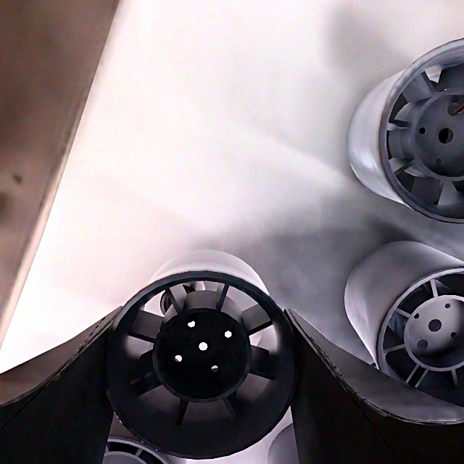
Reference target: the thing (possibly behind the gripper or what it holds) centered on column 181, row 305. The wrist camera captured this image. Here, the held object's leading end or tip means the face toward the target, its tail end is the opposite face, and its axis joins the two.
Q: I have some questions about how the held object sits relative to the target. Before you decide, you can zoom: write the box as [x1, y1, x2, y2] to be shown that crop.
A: [50, 210, 290, 450]
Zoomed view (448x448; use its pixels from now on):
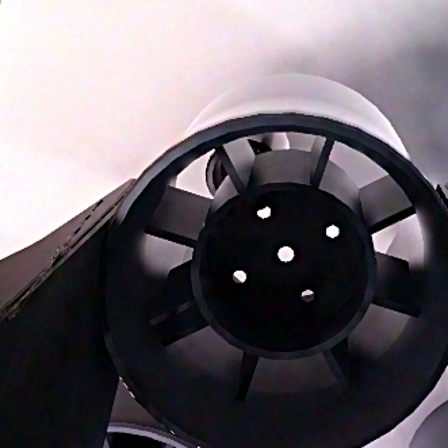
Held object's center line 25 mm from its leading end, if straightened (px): (283, 246)
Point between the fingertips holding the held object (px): (290, 174)
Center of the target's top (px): (244, 177)
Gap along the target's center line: 7 mm
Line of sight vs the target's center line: 23°

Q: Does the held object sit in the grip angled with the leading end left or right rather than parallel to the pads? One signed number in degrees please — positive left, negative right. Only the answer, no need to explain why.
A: +1
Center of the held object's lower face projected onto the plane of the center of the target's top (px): (293, 179)

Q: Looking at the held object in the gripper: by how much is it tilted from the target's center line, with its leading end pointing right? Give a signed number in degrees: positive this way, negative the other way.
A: -1

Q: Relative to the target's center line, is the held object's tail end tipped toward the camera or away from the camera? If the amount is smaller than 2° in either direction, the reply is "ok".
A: Toward
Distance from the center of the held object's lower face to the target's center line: 11 mm
